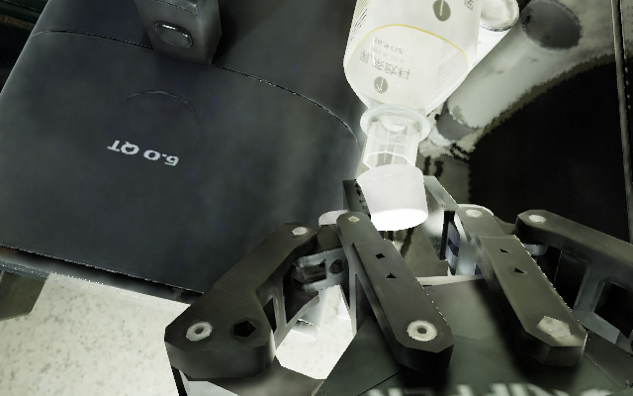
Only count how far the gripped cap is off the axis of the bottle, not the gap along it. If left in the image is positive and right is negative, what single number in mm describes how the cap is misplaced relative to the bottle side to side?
-1.4 mm
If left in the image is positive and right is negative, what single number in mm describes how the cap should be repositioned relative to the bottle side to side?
+1.4 mm
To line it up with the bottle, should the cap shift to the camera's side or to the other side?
the other side
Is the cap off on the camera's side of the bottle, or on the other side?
the camera's side
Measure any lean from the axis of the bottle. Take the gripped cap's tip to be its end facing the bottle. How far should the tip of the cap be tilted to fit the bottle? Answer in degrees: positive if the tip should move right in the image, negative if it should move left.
+15°
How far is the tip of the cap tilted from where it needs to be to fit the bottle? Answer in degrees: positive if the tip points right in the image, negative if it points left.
-15°
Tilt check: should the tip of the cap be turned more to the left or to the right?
right
